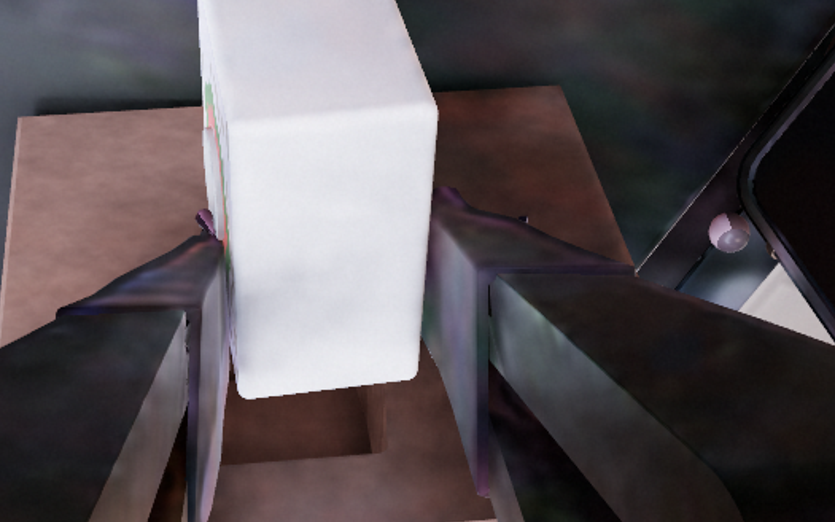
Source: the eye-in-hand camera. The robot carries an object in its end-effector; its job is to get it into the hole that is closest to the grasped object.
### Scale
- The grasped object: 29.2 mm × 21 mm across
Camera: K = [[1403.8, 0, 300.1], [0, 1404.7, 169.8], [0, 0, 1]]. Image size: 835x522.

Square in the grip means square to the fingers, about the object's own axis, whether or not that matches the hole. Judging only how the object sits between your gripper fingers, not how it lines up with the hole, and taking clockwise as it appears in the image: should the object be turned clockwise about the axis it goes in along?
Yes

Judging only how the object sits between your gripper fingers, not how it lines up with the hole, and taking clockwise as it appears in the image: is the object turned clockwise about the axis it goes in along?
No

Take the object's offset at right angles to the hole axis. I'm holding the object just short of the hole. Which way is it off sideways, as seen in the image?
Right.

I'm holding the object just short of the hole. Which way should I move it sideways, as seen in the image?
Left.

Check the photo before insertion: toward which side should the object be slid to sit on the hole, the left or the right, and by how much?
The left, 2 mm

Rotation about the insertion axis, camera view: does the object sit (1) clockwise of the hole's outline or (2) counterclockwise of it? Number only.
2
